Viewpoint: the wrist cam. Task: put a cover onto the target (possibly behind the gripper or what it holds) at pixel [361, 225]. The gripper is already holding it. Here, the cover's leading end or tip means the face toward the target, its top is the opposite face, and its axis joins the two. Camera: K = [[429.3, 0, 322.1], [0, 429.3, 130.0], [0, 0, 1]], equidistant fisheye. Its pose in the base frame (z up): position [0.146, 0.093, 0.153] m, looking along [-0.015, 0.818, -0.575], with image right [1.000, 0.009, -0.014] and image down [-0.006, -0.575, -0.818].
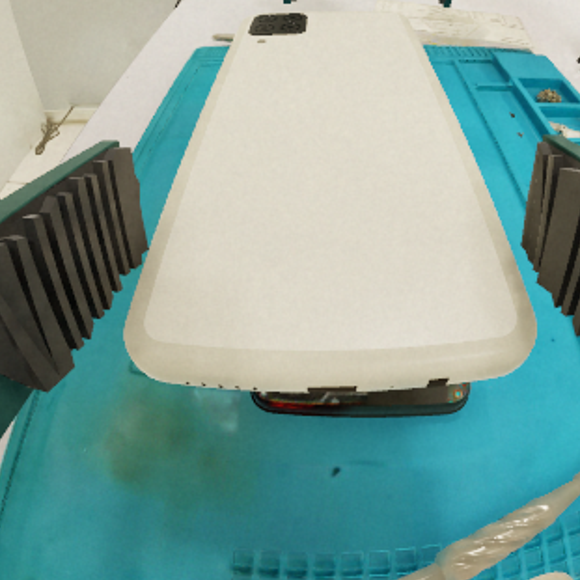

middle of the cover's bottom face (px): [327, 122]
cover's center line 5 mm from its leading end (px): [326, 109]
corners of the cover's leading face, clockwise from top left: [244, 26], [405, 24], [539, 372], [122, 379]
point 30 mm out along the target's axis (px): [364, 173]
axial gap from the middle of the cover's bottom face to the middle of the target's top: 0.065 m
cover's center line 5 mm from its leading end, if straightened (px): [326, 109]

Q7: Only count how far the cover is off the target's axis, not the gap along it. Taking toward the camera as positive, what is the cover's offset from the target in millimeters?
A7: 17 mm

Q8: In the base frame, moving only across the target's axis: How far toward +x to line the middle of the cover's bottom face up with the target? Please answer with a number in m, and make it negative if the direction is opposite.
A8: 0.014

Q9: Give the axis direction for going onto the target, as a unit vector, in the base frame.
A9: [0.00, 0.00, -1.00]

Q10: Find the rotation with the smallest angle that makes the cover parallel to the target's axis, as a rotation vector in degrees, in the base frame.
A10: [0, 0, 0]

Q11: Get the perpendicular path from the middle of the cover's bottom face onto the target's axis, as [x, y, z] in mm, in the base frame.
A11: [14.4, 16.2, 0.0]

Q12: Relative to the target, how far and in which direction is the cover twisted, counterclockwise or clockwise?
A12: It's twisted 3° counterclockwise.

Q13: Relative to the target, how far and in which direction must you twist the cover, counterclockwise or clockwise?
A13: Twist it 3° clockwise.
